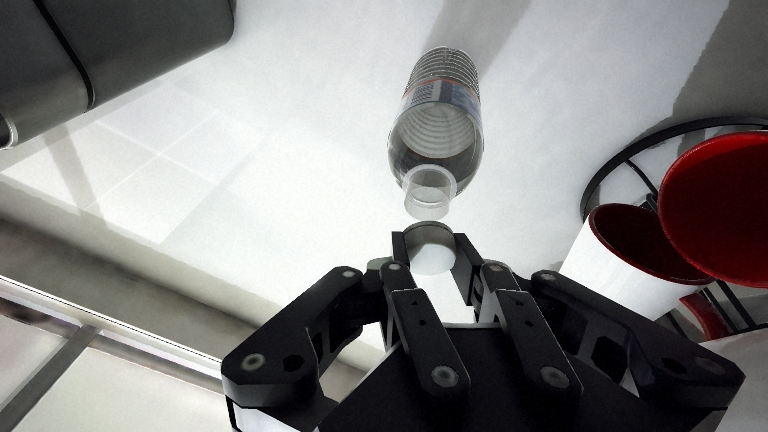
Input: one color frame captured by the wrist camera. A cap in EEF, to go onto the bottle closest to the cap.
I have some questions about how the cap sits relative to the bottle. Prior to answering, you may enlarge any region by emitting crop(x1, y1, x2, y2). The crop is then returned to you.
crop(390, 160, 530, 300)
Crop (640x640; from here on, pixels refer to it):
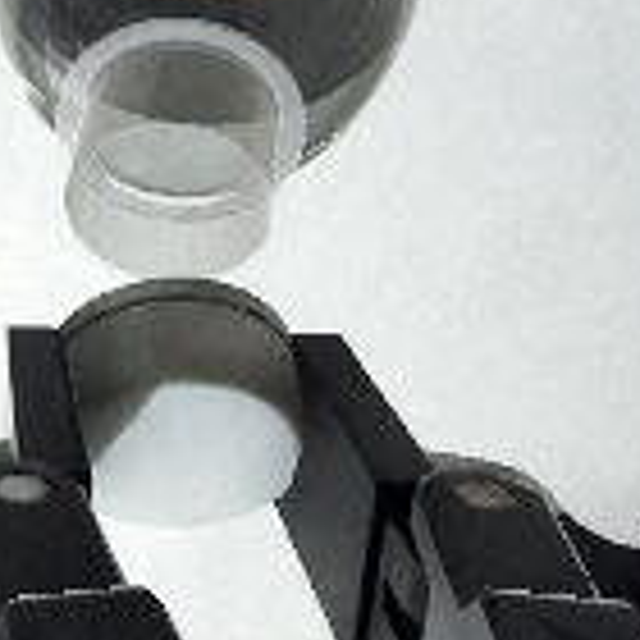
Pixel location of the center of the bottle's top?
(178, 131)
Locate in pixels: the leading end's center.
(168, 365)
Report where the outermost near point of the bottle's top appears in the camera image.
(191, 25)
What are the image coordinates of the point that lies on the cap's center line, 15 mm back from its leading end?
(179, 462)
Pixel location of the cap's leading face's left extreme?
(43, 363)
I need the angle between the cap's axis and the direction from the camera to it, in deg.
48 degrees
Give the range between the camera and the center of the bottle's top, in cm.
18.4 cm
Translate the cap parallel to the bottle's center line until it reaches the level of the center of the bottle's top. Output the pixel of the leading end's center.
(186, 220)
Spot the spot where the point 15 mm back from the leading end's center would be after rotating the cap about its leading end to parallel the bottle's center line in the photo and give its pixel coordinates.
(156, 460)
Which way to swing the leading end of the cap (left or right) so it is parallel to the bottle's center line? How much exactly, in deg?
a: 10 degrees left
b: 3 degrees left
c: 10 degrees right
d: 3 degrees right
c
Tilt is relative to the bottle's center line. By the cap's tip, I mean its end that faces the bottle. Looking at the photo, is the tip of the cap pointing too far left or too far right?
It's pointing too far left.
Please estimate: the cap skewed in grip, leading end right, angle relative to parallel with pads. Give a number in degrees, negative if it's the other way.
2
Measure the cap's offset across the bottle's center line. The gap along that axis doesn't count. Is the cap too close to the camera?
No.
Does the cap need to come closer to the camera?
Yes.
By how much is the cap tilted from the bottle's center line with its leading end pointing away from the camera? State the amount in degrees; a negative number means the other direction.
0
